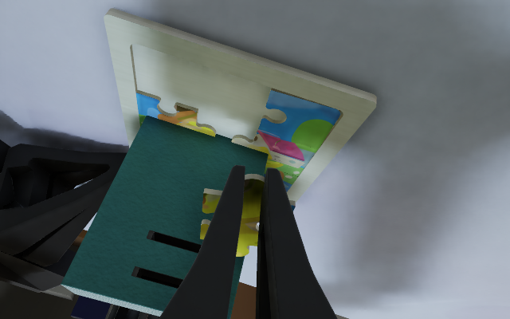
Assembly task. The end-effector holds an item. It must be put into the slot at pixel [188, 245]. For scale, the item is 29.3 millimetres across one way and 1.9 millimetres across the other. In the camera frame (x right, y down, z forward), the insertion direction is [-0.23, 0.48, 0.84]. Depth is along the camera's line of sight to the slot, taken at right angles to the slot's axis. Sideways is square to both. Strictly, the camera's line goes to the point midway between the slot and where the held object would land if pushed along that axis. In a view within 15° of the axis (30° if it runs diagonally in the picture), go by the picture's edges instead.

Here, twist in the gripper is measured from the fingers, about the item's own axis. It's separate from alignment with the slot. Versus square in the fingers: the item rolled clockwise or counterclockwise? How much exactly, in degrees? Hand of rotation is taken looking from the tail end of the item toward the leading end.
clockwise, 1°

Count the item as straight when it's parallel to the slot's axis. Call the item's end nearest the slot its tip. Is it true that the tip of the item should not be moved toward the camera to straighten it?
Yes

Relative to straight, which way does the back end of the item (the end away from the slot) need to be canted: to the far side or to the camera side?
Camera side

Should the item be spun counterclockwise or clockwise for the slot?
Clockwise

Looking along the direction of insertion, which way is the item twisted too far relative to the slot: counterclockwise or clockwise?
counterclockwise

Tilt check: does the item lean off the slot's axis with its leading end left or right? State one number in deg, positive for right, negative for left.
8

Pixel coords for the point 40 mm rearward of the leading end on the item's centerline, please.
[250, 196]

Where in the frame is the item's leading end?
[235, 254]

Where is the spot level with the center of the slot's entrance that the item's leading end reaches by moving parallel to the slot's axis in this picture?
[232, 259]

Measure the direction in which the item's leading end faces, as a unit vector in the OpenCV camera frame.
[-0.16, 0.66, 0.73]

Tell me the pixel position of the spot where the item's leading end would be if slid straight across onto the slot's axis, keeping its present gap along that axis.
[189, 240]

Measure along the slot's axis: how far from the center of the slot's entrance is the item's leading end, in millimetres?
8.6 mm

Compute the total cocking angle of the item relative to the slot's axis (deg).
13°
